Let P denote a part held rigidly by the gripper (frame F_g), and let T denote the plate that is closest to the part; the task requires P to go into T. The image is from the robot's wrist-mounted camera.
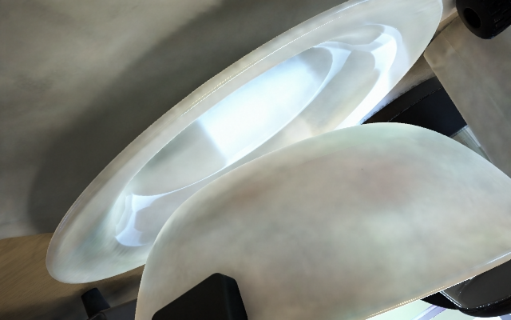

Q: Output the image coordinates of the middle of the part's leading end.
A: [285, 168]

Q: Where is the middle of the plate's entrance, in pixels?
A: [270, 145]

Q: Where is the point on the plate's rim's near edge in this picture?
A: [230, 89]

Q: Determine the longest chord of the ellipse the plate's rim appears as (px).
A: 403

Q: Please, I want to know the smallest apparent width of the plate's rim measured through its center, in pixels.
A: 95

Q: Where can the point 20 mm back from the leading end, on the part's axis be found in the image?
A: [306, 221]

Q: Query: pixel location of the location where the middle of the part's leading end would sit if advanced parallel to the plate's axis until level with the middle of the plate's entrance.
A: [264, 137]

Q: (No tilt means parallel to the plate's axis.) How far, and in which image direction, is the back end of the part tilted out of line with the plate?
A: 13° to the left

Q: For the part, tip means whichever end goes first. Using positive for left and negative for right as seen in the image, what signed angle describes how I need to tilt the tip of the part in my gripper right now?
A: 13°

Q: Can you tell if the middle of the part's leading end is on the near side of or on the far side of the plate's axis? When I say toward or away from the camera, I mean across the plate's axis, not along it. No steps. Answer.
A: Near side

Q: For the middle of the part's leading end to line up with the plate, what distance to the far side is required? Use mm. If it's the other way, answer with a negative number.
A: 17
